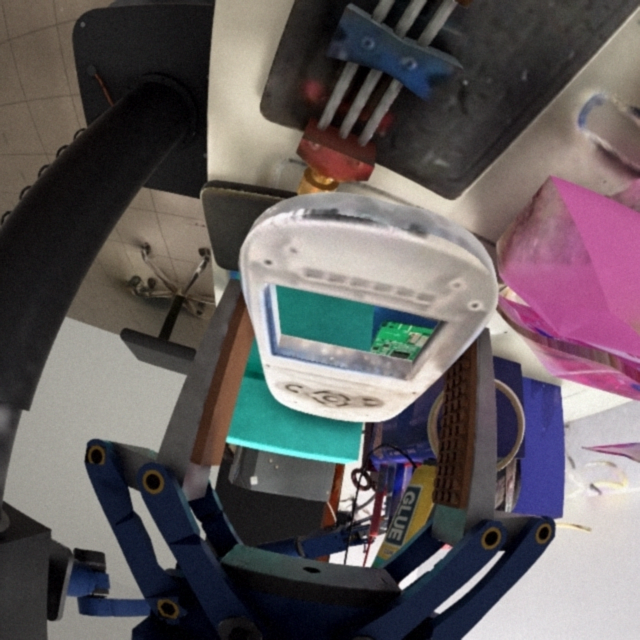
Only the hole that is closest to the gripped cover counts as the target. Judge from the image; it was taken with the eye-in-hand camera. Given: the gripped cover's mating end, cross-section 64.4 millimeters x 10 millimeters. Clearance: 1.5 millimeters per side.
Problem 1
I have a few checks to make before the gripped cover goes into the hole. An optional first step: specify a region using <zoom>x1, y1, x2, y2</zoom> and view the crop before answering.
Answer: <zoom>220, 200, 590, 570</zoom>
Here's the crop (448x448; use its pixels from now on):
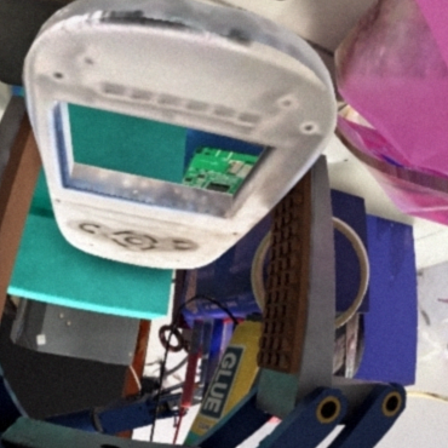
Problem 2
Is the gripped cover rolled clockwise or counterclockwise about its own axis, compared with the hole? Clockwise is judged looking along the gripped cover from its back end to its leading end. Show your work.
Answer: Across its leading end, its midline runs from (107, 249) to (162, 260)
Matched to the hole, that would run from (106, 250) to (162, 259)
So it's rolled about 2° clockwise
Answer: Clockwise
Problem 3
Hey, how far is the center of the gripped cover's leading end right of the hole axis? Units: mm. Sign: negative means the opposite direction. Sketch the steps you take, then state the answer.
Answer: Leading end at (134, 255), hole at (78, 210)
Gap along the axis ≈ 4.1 mm
Pushed straight in, it lands at (133, 256)
Its miss has a component of 55.6 px right
Scale that way ≈ 2.14 px/mm
Offset = 55.6 / 2.14 = 26.0 mm
Answer: 26.0
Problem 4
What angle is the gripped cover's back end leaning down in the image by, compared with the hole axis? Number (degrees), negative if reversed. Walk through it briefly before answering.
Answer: Leading end at (134, 255)
50 mm back along its center line: (149, 211)
If it were straight, that would be at (151, 225)
The difference has a component of 14.1 px up in the image
At about 2.86 px/mm, that's 14.1 / 2.86 = 4.9 mm
Its back end leans asin(4.9 / 50) = 6° that way, so its leading end points down in the image
Answer: -6
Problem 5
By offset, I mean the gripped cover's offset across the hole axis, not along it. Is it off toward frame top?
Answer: No
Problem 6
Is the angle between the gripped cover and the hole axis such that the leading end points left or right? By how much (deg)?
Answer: 0 degrees
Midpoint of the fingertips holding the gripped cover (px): (171, 120)
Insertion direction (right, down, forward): [-0.08, 0.46, 0.88]
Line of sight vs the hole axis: 18 degrees
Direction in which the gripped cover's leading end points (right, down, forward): [-0.07, 0.55, 0.83]
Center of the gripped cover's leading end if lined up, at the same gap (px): (78, 207)
